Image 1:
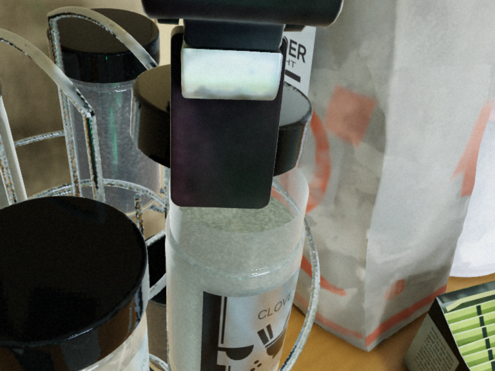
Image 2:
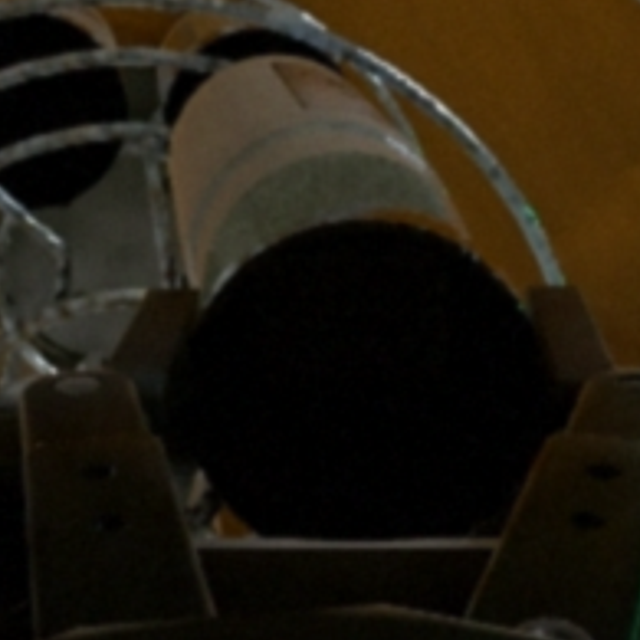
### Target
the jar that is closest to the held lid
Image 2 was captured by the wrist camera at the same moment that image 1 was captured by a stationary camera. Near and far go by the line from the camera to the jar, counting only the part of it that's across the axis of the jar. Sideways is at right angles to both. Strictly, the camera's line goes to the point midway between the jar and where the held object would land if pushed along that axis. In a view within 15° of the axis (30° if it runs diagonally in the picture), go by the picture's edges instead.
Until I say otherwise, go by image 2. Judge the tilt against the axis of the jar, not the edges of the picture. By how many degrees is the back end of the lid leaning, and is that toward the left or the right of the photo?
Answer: 7°, toward the left.
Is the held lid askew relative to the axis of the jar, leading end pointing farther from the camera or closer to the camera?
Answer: farther
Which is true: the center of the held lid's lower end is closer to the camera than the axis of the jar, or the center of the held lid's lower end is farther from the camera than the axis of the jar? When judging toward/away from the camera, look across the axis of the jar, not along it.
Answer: farther
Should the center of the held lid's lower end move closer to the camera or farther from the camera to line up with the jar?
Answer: closer
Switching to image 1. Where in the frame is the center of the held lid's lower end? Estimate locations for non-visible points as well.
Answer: [218, 137]
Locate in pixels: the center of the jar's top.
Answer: [236, 220]
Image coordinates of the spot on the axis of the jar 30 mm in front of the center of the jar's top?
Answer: [244, 138]
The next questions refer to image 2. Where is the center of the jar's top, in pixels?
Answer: [326, 258]
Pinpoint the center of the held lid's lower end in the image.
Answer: [363, 370]
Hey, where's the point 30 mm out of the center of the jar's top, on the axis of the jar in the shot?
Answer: [360, 321]
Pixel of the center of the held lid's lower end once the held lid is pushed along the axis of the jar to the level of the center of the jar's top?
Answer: [329, 301]
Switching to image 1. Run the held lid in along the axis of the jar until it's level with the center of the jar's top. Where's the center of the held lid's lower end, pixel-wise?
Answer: [213, 220]
